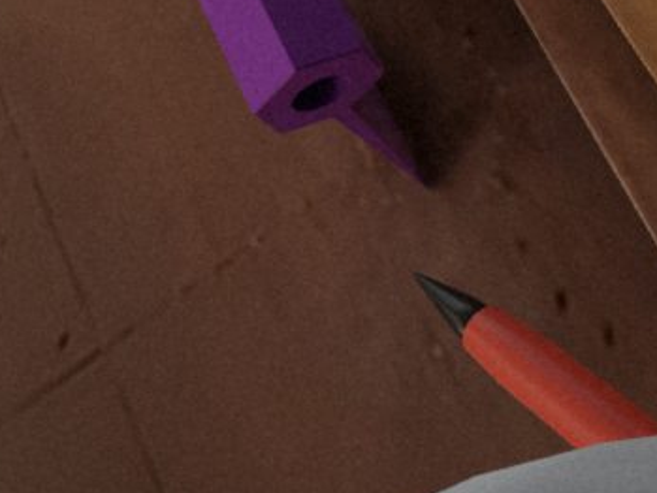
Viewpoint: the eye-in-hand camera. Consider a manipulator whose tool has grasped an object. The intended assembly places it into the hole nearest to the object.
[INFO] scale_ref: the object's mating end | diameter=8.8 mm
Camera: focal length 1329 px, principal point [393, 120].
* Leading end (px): [414, 274]
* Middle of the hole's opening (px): [321, 93]
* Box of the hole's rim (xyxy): [292, 75, 349, 111]
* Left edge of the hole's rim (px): [292, 107]
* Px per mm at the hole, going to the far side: 2.7
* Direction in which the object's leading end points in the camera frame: [-0.66, -0.47, 0.59]
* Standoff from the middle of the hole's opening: 32 mm
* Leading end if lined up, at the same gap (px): [410, 272]
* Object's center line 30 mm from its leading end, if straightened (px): [508, 463]

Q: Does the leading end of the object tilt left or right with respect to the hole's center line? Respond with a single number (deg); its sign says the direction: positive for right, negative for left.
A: -21

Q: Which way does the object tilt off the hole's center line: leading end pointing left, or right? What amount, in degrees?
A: Left, 21°

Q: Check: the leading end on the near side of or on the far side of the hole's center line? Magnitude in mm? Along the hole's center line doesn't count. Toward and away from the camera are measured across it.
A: Far side, 1 mm

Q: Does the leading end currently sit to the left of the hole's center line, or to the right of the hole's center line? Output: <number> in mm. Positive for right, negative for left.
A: 0

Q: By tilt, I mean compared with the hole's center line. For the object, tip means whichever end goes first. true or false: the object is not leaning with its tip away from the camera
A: false
